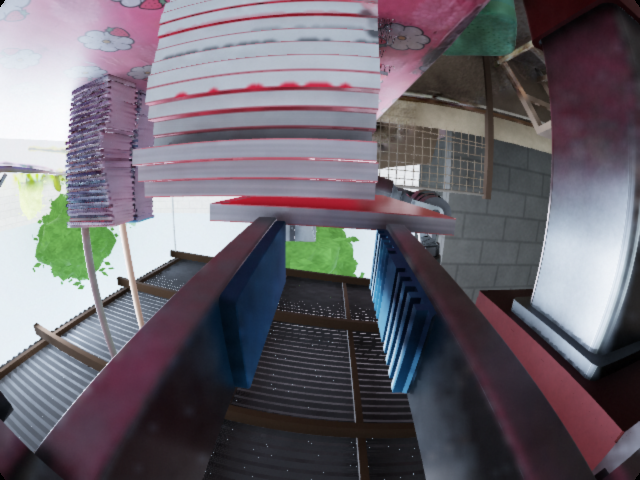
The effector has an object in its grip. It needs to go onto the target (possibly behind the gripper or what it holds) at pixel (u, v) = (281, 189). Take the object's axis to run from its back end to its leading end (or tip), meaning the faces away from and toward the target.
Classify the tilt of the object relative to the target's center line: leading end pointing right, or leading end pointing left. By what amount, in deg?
Right, 1 deg
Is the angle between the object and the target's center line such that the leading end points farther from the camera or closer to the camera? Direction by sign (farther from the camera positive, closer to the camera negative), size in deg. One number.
0
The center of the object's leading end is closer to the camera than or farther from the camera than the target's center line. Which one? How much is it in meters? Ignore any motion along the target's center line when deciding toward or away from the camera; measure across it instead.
Hard to tell from this view: somewhere between 0.0140 m closer and 0.0090 m farther. A closer look or another angle would help.
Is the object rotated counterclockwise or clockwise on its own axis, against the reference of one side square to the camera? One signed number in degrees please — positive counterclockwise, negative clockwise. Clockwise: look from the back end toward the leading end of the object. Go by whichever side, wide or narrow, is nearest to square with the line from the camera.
-1
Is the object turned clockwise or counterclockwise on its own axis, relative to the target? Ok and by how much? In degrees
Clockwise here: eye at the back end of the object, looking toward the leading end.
0 deg
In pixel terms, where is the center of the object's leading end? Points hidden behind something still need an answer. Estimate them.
[332, 196]
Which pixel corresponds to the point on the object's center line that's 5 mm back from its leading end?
[331, 205]
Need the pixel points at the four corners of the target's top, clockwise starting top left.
[143, 198], [246, 186], [349, 189], [375, 201]
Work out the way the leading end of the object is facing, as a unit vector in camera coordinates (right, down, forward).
[0.05, -0.97, -0.22]
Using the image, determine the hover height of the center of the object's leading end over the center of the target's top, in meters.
0.0026 m
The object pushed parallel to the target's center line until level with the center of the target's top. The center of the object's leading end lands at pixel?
[332, 191]
